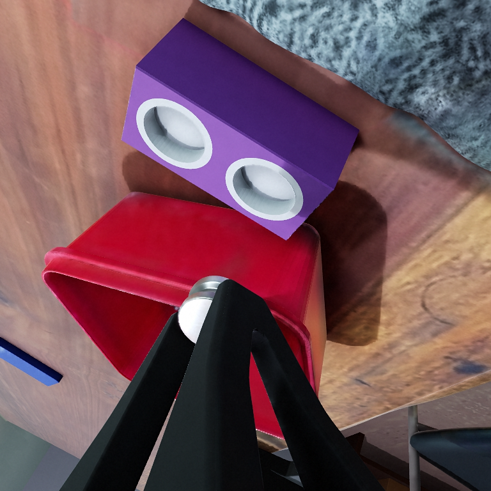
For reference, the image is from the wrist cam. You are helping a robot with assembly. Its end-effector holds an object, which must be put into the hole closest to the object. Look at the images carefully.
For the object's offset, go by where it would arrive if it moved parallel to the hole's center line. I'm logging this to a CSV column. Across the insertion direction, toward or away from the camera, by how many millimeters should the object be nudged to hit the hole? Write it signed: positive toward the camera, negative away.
6
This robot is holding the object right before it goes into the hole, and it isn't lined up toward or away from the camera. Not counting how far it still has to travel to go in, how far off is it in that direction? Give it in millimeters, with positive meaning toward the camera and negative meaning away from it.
-6 mm
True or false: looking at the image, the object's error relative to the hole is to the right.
True
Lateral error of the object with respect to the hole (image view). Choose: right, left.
Right
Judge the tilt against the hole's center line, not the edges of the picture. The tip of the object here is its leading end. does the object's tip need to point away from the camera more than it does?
no
